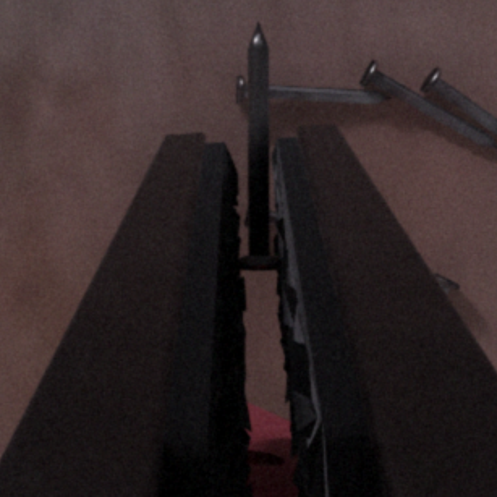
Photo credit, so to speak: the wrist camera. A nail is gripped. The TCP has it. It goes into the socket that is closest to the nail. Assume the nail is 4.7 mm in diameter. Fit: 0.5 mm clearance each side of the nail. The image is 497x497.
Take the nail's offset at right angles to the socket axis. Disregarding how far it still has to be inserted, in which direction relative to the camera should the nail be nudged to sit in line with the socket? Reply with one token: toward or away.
away

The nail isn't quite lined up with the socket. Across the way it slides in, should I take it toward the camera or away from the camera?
away

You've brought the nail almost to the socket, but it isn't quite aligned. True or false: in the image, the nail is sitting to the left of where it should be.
True

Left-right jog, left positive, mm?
-2.5 mm

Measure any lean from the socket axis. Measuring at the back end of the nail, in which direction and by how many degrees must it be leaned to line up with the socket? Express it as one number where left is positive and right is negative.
-8°

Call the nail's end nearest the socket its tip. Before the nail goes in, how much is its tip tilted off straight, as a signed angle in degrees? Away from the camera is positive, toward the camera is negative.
+5°
